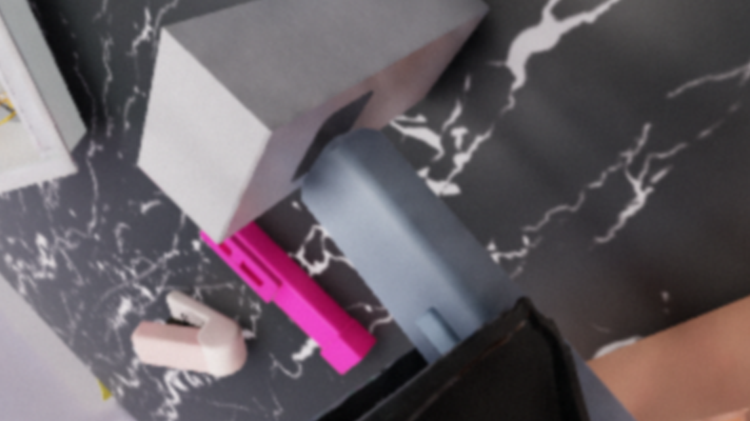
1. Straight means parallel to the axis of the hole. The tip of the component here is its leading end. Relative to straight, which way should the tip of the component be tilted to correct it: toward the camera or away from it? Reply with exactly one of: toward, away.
toward
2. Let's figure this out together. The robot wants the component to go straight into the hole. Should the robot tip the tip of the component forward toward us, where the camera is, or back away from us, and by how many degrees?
Forward toward us, 7 degrees.
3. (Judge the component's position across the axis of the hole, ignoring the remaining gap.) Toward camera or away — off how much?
10 mm away from the camera.
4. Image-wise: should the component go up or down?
Up
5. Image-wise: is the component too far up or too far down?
Too far down
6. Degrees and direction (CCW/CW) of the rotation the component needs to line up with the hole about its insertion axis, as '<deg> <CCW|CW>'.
4 CCW
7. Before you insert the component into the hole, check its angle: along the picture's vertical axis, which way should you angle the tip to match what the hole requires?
Down
